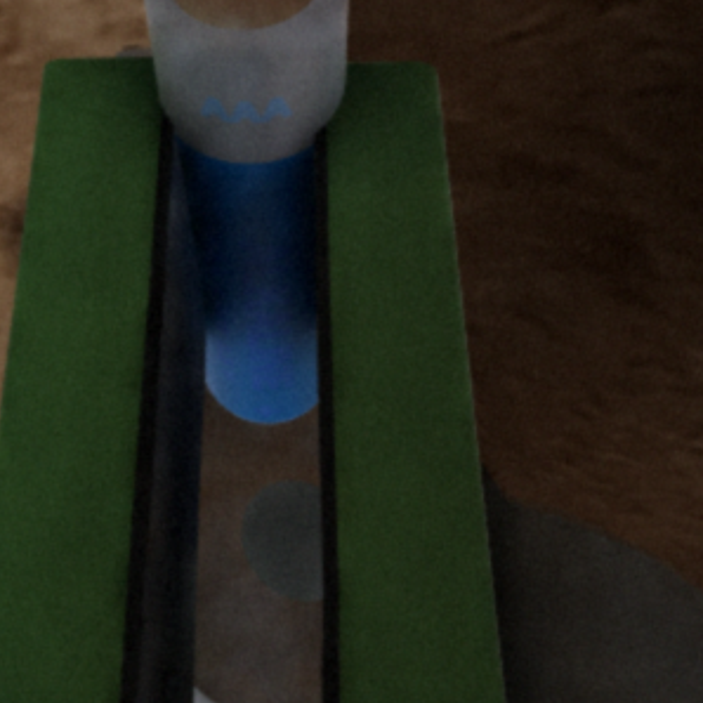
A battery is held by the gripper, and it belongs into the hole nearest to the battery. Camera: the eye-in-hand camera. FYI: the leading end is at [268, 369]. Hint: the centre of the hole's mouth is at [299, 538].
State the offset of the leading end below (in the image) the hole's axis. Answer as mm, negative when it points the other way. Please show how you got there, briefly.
Leading end at [268, 369], hole at [299, 538]
Gap along the axis ≈ 22.7 mm
Pushed straight in, it lands at [201, 482]
Its miss has a component of 47.4 px toward the top of the picture
Scale that way ≈ 10.63 px/mm
Offset = 47.4 / 10.63 = 4.5 mm
=> -4.5
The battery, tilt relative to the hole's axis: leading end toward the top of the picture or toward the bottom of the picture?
up
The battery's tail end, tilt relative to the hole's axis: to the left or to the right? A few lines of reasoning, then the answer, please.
Leading end at [268, 369]
30 mm back along its center line: [254, 143]
If it were straight, that would be at [408, 139]
The difference has a component of 148.2 px to the left
At about 16.05 px/mm, that's 148.2 / 16.05 = 9.2 mm
Its tail end leans asin(9.2 / 30) = 18° that way, so its leading end points to the right
=> left
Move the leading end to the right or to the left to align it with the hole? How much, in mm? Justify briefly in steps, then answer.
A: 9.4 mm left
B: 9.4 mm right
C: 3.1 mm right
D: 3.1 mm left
Leading end at [268, 369], hole at [299, 538]
Gap along the axis ≈ 22.7 mm
Pushed straight in, it lands at [201, 482]
Its miss has a component of 97.3 px to the left
Scale that way ≈ 10.38 px/mm
Offset = 97.3 / 10.38 = 9.4 mm
=> B
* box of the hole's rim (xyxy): [241, 480, 356, 600]
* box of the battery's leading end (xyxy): [205, 312, 333, 431]
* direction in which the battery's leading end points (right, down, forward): [0.07, 0.63, 0.77]
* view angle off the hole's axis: 27°
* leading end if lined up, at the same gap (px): [386, 435]
